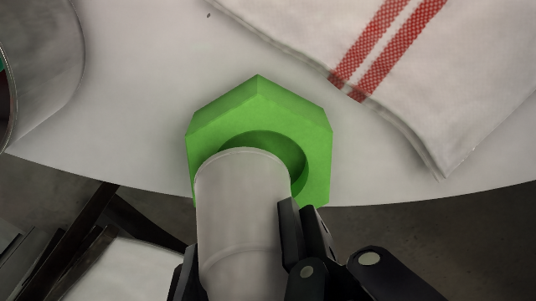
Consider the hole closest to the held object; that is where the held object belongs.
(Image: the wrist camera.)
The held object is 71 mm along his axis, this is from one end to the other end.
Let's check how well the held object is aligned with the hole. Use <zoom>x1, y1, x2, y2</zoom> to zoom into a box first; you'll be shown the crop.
<zoom>60, 1, 360, 301</zoom>
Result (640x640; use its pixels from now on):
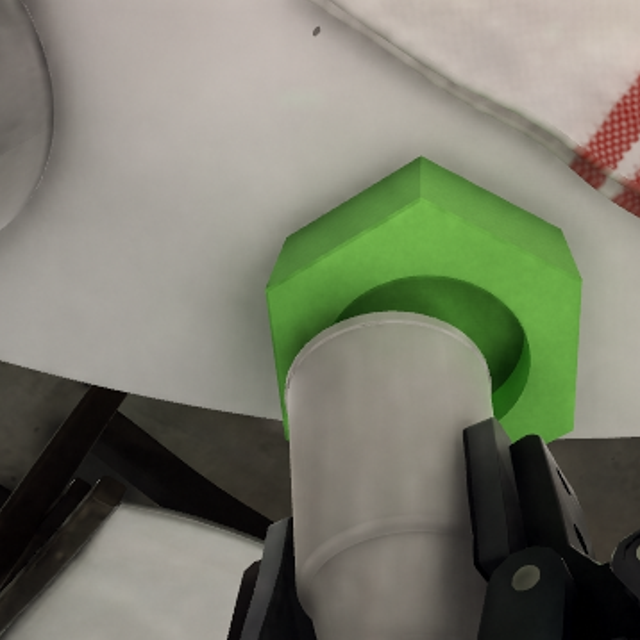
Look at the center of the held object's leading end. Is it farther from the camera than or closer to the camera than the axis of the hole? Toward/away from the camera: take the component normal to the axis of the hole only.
Farther
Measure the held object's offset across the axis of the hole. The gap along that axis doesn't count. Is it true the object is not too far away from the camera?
No
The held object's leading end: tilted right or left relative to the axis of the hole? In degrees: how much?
Left, 5°
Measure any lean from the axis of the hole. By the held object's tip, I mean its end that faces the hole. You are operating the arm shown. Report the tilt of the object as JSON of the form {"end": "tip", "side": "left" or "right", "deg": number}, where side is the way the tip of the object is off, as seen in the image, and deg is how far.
{"end": "tip", "side": "left", "deg": 5}
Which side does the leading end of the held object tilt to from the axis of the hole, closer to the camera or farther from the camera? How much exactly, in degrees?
Closer, 7°
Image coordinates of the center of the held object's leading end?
(388, 390)
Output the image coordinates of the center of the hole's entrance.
(426, 364)
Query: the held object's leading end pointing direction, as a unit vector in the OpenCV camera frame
[-0.10, -0.56, 0.82]
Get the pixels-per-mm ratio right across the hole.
4.3
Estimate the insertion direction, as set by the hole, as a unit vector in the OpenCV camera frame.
[-0.02, -0.46, 0.89]
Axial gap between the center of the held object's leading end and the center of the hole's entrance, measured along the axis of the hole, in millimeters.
6.5 mm
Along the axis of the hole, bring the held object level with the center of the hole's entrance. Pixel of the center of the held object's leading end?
(389, 375)
